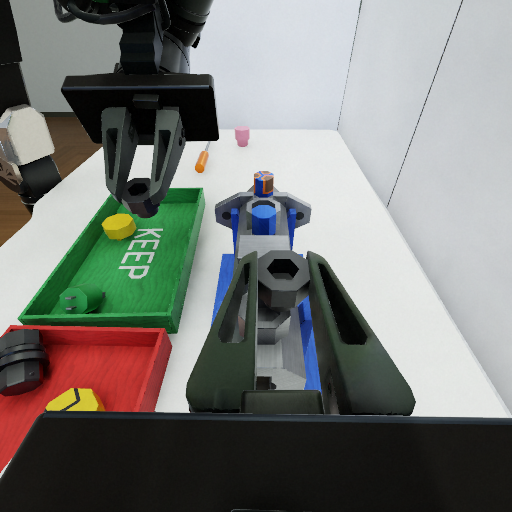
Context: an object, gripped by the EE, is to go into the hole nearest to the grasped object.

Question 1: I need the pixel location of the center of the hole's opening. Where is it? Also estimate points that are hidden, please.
[264, 306]

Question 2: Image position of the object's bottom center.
[280, 298]

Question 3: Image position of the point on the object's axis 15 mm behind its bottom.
[282, 277]

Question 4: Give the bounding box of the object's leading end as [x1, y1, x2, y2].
[263, 285, 297, 312]

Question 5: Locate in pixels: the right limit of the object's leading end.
[297, 299]

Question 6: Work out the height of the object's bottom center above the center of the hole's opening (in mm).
5.0

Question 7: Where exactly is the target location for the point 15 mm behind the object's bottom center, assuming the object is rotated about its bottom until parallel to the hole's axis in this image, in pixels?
[282, 277]

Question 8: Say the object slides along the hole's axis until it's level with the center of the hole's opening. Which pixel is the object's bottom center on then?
[279, 304]

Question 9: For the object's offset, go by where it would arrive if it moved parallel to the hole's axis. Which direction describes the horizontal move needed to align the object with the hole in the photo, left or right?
Left

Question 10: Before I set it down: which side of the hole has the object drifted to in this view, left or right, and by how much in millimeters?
Right, 7.8 millimeters

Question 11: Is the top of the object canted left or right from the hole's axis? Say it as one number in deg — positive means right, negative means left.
0

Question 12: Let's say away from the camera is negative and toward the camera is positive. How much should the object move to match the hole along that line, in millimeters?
+1.9 mm
